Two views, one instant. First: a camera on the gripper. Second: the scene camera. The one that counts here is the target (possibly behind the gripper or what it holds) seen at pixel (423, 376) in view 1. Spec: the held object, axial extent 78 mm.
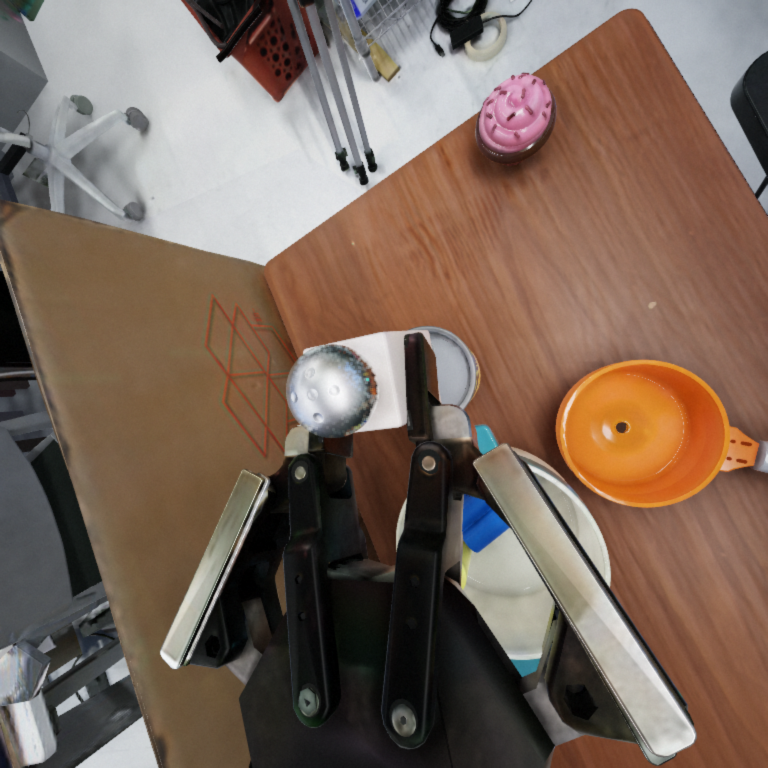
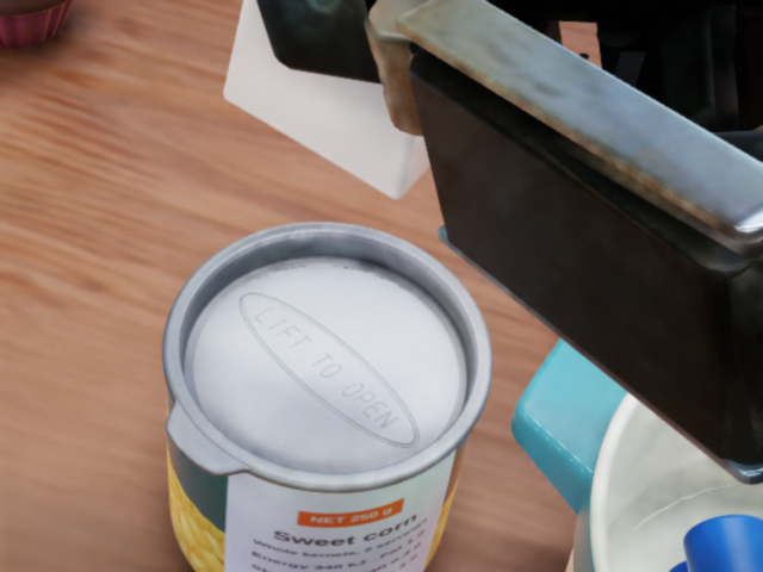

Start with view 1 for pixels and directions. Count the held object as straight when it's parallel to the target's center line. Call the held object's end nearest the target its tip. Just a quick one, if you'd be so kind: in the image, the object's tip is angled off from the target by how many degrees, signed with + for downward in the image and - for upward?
-3°

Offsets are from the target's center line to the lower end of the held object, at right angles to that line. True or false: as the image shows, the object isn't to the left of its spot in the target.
True

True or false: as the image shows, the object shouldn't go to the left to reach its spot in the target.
False

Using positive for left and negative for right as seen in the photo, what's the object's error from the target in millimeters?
-3.7 mm

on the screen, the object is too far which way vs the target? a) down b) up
b

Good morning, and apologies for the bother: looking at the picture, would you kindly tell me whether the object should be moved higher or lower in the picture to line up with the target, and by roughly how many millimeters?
Lower, by 1.5 mm

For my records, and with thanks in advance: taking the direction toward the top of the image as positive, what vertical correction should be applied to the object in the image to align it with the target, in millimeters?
-1.5 mm
